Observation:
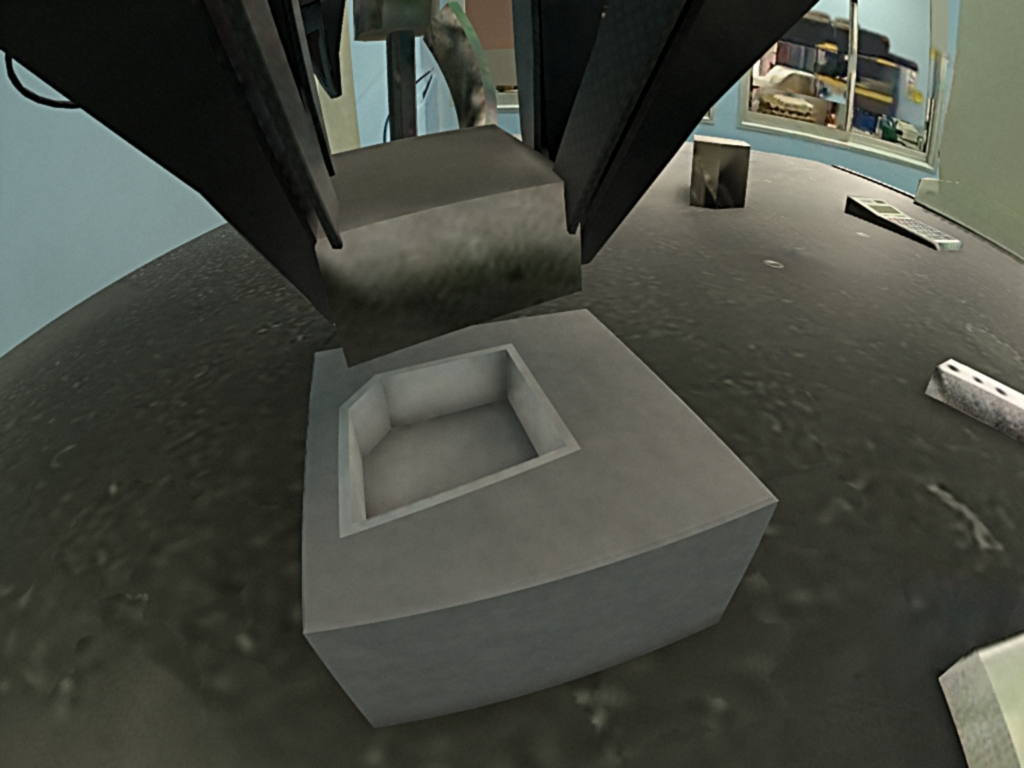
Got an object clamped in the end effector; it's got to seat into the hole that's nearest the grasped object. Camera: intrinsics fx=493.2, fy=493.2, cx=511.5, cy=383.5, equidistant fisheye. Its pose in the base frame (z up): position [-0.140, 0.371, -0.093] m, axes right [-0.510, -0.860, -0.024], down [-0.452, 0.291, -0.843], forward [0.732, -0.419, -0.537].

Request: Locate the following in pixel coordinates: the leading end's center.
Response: [450, 280]
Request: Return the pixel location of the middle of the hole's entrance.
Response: [444, 418]
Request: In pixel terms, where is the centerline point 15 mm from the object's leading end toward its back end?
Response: [436, 186]
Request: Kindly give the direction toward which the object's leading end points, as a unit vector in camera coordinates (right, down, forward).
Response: [0.08, 0.82, 0.57]
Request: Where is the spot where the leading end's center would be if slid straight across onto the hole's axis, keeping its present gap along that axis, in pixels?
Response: [428, 283]
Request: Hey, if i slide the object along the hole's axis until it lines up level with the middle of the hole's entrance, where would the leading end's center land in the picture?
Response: [462, 415]
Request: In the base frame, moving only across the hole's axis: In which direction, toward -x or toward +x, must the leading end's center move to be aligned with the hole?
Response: +x
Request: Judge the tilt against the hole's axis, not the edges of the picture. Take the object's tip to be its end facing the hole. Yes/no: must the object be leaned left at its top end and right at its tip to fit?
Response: no
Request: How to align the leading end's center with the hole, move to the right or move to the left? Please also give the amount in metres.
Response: Left, 0.0033 m
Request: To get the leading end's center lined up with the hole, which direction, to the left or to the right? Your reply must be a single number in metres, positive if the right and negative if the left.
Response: -0.0033
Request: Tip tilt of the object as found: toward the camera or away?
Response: As found, the tip is tilted 2° away from the camera.
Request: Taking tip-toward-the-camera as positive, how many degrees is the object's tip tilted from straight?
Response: -2 degrees
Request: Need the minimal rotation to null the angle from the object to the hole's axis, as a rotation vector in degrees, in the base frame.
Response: [4, 0, 0]
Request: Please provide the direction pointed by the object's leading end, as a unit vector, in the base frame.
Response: [0.01, -0.07, -1.00]
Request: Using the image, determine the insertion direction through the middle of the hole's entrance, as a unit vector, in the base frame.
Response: [0.00, 0.00, -1.00]
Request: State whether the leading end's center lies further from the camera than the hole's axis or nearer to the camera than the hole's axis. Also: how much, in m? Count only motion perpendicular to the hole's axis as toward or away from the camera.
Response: Further, 0.0004 m
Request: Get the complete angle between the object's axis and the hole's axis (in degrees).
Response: 4°
